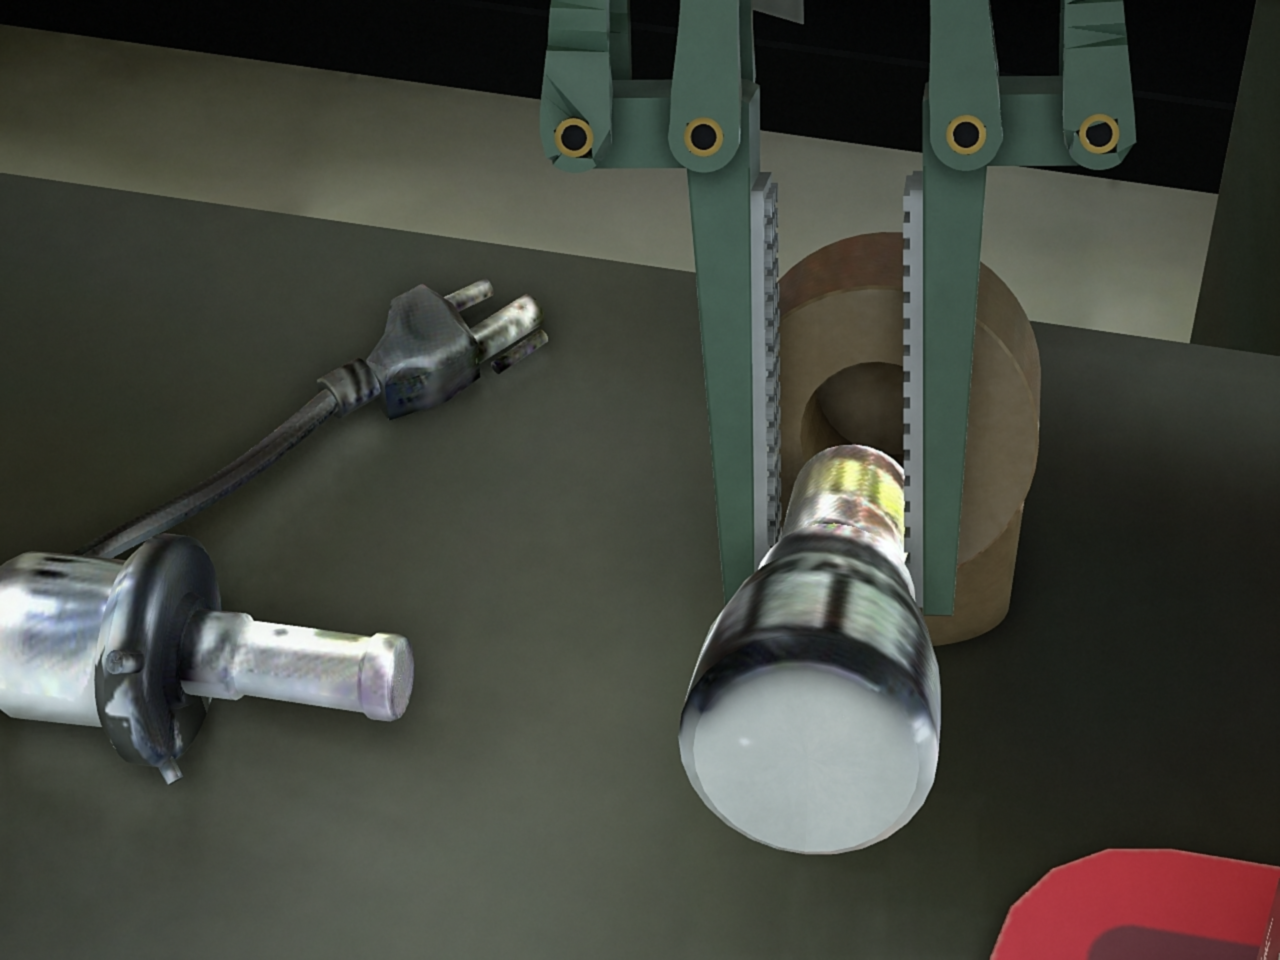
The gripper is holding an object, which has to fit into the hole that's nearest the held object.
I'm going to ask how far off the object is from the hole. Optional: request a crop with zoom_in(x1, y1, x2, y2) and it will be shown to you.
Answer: zoom_in(650, 250, 1190, 790)
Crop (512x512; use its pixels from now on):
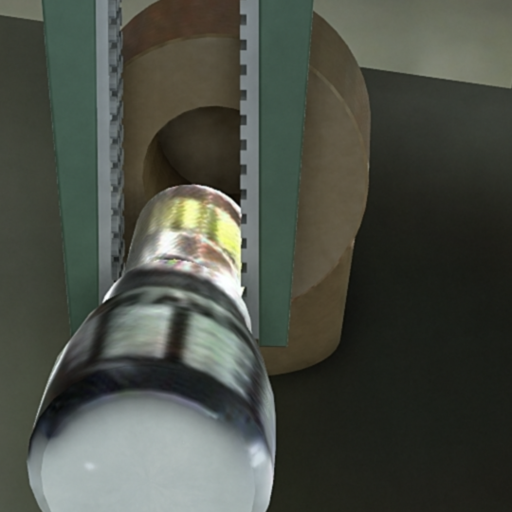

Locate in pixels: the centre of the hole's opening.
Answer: (217, 179)

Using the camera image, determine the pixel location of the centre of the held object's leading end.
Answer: (192, 237)

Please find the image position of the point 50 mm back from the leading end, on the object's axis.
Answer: (165, 380)

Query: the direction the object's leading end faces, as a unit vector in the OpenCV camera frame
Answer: [0.15, -0.45, 0.88]

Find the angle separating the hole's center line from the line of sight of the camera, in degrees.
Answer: 18.3°

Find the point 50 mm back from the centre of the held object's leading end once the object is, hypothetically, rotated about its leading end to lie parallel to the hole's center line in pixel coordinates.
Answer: (172, 340)

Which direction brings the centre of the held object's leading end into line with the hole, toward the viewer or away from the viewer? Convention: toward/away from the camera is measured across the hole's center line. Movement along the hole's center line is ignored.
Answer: Toward

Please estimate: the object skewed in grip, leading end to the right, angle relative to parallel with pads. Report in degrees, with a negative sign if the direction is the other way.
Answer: 2.8

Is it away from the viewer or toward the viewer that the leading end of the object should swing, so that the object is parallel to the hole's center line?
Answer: Away

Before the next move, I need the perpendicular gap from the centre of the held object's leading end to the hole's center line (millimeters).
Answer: 8.4 mm
